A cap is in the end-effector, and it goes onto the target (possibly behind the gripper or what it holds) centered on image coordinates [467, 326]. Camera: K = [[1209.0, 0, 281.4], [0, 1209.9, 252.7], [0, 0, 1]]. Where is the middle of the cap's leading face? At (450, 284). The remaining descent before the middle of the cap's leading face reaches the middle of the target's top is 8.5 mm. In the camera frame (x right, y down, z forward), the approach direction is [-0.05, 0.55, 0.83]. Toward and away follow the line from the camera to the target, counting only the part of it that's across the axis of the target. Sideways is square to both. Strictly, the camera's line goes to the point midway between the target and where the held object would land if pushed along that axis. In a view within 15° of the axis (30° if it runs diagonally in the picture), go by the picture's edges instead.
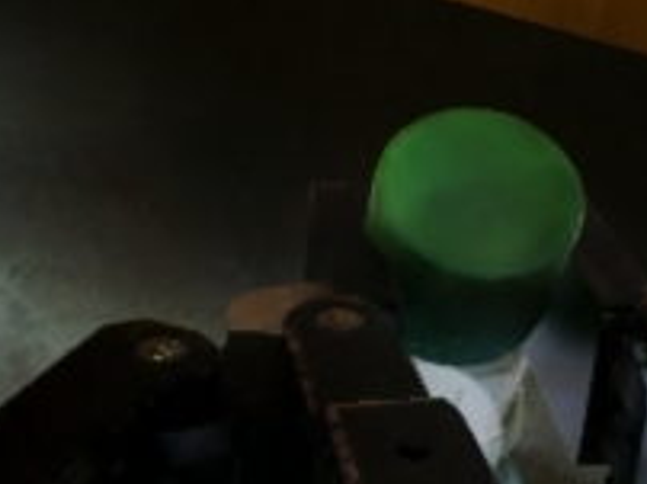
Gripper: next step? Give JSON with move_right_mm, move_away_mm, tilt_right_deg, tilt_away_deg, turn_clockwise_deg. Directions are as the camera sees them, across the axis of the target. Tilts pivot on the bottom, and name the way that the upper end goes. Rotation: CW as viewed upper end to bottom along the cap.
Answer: {"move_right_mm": 4.0, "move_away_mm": 0.1, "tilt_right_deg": 0, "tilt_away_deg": 2, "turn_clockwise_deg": 0}
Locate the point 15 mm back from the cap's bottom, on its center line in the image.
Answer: (469, 222)
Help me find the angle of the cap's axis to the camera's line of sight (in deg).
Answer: 32
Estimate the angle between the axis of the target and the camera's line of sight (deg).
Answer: 32
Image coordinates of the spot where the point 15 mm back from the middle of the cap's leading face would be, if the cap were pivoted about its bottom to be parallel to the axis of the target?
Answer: (471, 220)
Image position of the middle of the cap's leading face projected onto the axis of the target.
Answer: (479, 294)
